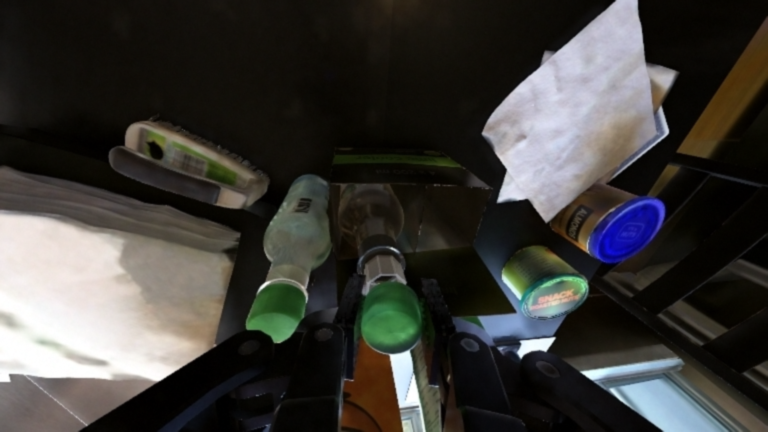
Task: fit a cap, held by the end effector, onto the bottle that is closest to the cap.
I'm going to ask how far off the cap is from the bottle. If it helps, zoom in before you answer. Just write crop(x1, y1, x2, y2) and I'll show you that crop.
crop(340, 260, 450, 370)
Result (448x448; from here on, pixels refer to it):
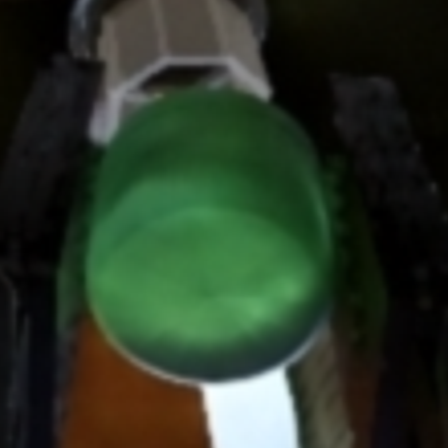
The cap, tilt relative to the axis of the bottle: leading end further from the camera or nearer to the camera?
further
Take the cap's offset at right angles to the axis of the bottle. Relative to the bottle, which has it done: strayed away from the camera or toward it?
away
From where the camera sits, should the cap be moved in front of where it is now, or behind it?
in front
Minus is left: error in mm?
1.0 mm
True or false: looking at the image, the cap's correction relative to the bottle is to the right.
False
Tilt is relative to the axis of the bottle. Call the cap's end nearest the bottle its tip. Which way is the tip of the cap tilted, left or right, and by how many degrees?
Right, 8.3 degrees
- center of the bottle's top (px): (187, 117)
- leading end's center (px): (210, 181)
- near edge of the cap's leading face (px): (193, 86)
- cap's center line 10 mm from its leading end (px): (210, 244)
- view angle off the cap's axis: 39.1°
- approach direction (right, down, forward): [-0.15, -0.48, 0.87]
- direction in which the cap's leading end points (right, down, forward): [0.03, -0.30, 0.95]
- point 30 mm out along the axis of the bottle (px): (240, 367)
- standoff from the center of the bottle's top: 5.5 mm
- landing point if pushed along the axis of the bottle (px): (202, 144)
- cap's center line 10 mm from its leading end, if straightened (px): (227, 257)
